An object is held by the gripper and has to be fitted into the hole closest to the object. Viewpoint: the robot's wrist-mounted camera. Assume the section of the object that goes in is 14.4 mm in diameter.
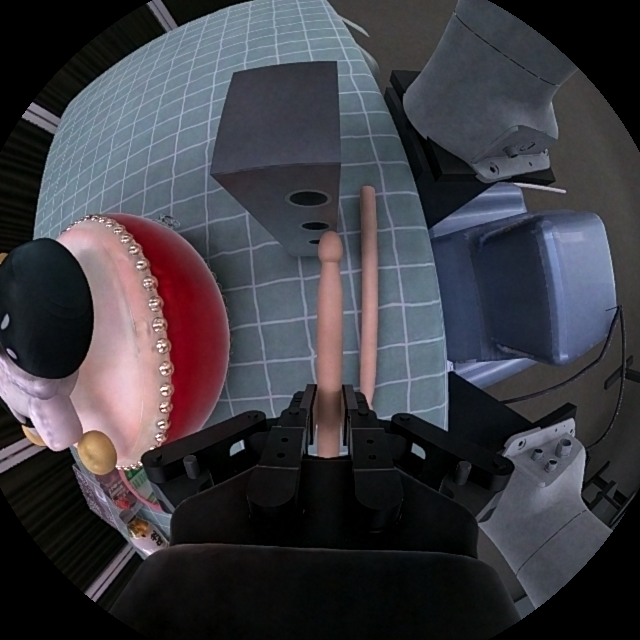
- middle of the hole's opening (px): (315, 226)
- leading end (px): (330, 231)
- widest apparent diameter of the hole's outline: 28 px
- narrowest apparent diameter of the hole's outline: 8 px
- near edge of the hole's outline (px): (315, 222)
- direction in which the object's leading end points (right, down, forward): [0.00, -0.99, -0.12]
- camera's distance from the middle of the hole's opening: 14.4 cm
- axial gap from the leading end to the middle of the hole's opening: 2 mm
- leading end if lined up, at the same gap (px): (315, 230)
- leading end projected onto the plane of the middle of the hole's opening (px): (330, 227)

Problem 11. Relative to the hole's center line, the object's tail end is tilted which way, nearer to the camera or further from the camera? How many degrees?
further, 2°

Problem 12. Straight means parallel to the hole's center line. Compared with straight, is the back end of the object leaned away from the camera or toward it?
Away from the camera

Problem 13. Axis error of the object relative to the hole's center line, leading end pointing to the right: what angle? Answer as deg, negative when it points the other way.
0
